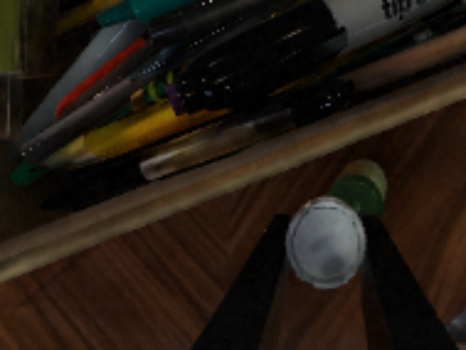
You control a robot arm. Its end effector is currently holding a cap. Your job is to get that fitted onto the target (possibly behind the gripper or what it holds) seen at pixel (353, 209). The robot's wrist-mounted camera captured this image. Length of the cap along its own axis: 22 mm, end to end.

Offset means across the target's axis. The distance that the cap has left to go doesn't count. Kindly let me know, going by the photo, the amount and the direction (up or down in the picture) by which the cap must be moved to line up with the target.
Up, 3 mm
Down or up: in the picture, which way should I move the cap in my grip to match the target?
up
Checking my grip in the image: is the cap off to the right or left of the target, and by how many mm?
Left, 7 mm
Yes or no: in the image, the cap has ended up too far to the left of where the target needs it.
Yes
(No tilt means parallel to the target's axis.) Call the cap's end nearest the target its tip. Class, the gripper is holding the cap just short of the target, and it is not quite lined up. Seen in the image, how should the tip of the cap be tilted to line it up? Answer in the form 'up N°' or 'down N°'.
up 7°
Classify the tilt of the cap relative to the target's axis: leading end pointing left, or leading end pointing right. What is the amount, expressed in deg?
7° left
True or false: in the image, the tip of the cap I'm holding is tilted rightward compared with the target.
False
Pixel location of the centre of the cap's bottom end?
[326, 232]
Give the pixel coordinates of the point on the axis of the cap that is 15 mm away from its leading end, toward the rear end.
[327, 241]
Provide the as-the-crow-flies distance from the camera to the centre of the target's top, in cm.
16.4 cm
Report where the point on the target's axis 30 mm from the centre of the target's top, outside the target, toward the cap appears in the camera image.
[345, 238]
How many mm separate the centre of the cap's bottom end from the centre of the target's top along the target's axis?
Unclear from nearly end-on: probably 8 to 26 mm. A look from the side would help.
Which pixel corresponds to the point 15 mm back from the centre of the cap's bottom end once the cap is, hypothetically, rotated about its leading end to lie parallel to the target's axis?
[319, 249]
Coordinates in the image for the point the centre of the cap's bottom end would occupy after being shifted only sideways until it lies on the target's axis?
[349, 221]
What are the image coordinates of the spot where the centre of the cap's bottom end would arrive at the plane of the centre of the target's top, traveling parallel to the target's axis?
[331, 218]
